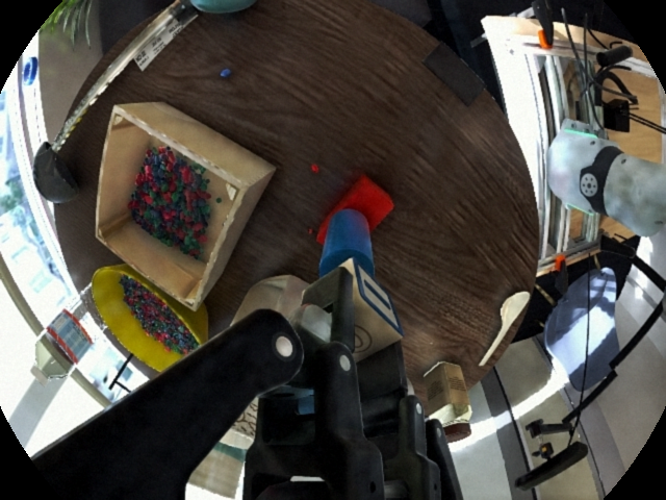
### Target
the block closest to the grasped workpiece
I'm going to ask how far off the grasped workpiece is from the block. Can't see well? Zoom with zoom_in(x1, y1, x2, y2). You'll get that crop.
zoom_in(270, 220, 400, 350)
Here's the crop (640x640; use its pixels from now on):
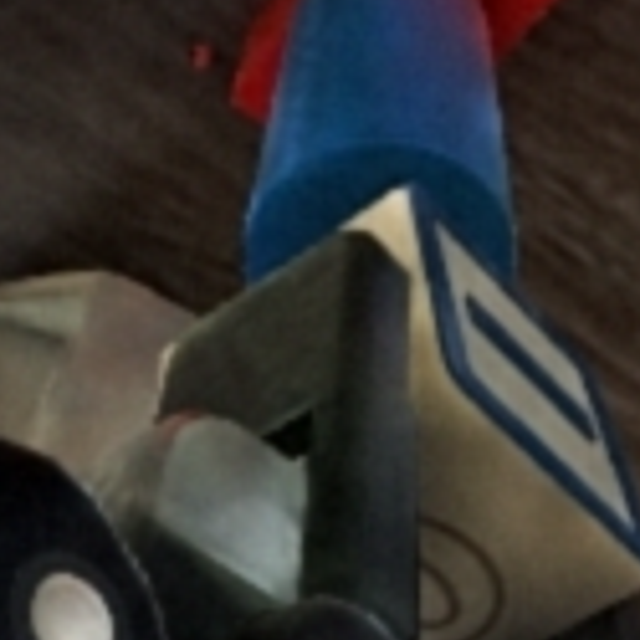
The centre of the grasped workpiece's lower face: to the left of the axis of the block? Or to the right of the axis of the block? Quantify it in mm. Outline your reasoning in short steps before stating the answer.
Leading end at (376, 362), block at (379, 267)
Gap along the axis ≈ 15.4 mm
Pushed straight on, it lands at (381, 271)
Its miss has a component of 2.6 px to the right
Scale that way ≈ 9.41 px/mm
Offset = 2.6 / 9.41 = 0.3 mm
Answer: Right, 0.3 mm
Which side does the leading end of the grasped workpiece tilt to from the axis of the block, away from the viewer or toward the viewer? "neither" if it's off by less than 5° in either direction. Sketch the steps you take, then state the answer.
If it were straight, the grasped workpiece would be seen about 39° from end-on
It's seen about 38° from end-on
Its back end leans 39 - 38 = 1° toward the viewer, so its leading end points away from the viewer
Answer: neither
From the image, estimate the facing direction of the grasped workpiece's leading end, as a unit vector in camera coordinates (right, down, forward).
[-0.02, -0.47, 0.88]
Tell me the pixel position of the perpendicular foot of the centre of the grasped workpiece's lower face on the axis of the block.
(374, 357)
